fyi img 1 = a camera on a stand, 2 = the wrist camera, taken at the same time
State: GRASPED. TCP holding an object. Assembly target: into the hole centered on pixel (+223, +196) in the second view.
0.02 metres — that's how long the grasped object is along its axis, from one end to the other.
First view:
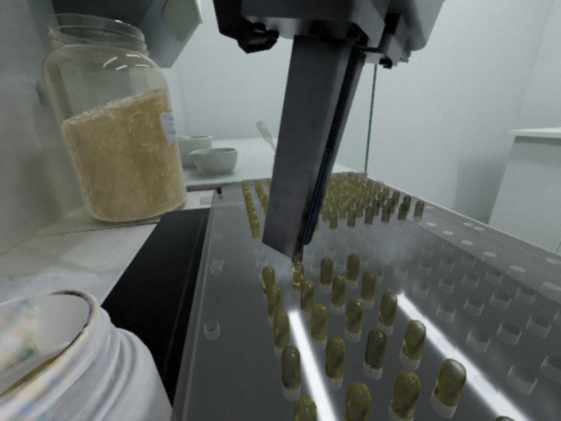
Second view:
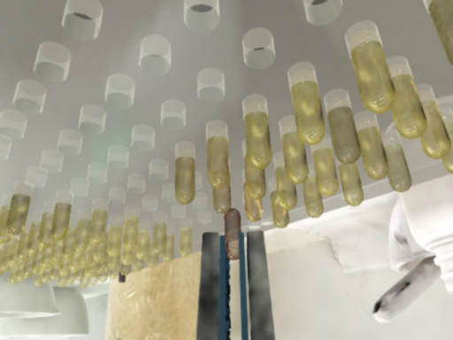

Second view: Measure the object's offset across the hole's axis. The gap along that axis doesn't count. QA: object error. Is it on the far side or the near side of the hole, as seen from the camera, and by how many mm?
Near side, 5.5 mm

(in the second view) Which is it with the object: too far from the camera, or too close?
Too close to the camera, 5.5 mm.

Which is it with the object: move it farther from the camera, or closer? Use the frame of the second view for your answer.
Move it farther from the camera, 5.5 mm.

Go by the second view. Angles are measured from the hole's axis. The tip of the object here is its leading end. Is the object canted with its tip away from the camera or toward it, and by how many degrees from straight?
Tip away from the camera, 4°

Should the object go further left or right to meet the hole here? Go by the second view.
left

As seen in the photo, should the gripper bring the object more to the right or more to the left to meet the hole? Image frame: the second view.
It should bring it more to the left.
